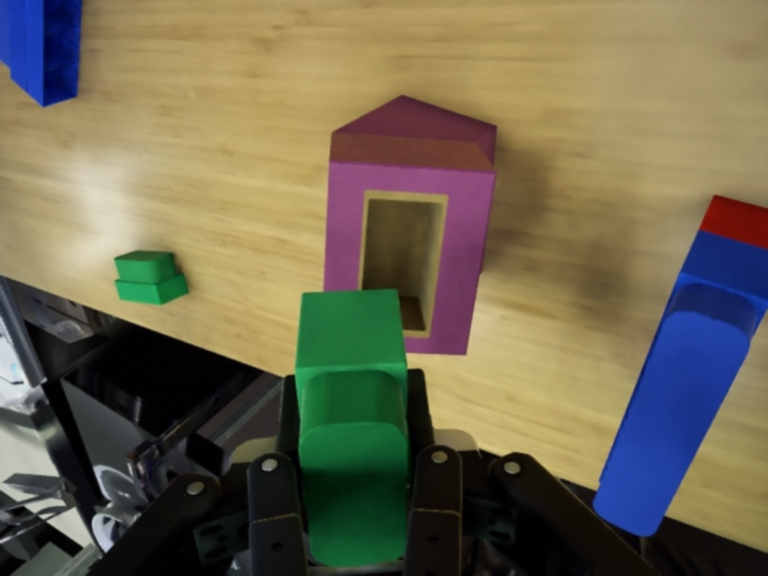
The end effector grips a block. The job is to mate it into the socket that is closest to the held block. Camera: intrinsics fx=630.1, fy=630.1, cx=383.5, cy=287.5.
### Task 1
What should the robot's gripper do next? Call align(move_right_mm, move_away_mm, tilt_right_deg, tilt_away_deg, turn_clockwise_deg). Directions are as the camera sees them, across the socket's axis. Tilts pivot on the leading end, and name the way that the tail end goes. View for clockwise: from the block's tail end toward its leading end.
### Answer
align(21.6, -2.4, 0, -6, 6)
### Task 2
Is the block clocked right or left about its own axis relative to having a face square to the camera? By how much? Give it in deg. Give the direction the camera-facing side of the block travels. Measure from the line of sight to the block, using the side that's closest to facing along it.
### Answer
Left, 1°
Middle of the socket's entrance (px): x=399, y=268
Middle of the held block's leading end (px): x=353, y=364
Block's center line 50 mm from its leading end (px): x=355, y=478
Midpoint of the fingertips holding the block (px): x=353, y=398
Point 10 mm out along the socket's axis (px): x=400, y=278
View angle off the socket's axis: 25°
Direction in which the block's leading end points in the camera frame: [-0.06, -0.55, 0.83]
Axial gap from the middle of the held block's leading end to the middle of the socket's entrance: 70.2 mm
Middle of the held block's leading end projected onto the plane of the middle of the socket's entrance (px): x=351, y=277
